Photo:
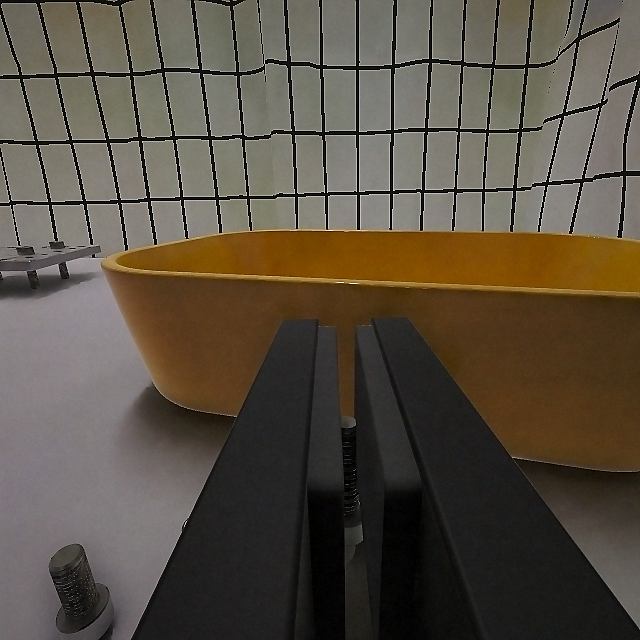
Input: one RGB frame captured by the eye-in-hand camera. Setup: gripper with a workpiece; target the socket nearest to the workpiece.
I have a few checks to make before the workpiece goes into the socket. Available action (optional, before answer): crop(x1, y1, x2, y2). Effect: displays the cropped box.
crop(210, 390, 440, 620)
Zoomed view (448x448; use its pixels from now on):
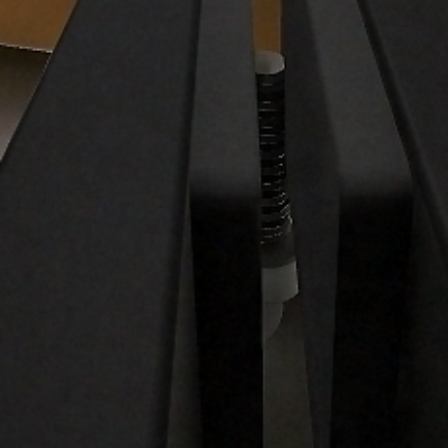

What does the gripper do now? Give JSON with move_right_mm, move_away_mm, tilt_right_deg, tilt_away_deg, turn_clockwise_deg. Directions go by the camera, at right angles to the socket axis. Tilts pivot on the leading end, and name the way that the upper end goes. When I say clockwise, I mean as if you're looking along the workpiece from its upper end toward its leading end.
{"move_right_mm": -3.6, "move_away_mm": -2.9, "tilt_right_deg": 1, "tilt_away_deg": 0, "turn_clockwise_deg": 0}

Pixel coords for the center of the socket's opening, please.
(233, 301)

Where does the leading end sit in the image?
(267, 269)

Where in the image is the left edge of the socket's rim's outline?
(184, 298)

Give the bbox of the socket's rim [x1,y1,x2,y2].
[184, 258, 283, 350]

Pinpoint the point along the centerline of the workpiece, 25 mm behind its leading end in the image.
(266, 71)

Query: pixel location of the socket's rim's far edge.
(235, 257)

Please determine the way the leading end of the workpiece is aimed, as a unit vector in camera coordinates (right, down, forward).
[0.03, 0.95, 0.32]

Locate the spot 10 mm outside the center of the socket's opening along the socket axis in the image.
(233, 227)

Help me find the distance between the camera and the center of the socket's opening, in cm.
8.4 cm

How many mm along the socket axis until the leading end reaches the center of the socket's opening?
1.2 mm

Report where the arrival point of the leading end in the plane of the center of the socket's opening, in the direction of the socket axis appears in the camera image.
(267, 277)

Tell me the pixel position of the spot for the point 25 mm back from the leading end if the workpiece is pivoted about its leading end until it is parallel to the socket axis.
(272, 72)
